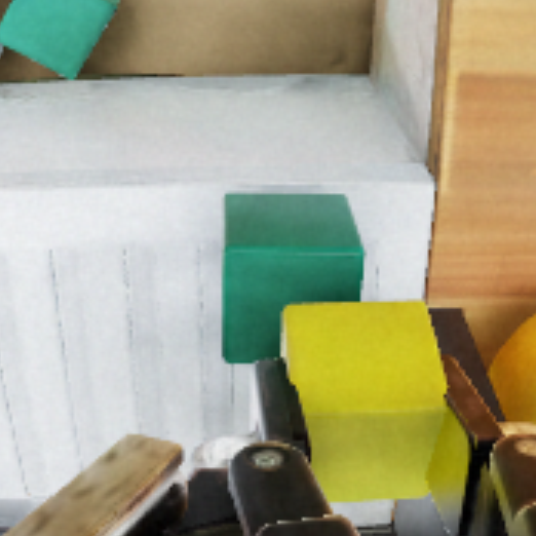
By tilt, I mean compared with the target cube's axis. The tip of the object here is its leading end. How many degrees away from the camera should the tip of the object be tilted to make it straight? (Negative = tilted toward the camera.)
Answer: 10°
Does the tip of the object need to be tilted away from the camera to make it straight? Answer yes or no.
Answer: yes
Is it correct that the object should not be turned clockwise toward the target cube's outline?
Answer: No
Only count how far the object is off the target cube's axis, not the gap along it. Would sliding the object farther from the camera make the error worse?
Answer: Yes
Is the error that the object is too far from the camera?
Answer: Yes
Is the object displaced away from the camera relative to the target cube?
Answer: Yes
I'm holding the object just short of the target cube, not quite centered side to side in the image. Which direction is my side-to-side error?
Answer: Rightward.
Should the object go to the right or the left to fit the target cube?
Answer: It should go to the left.
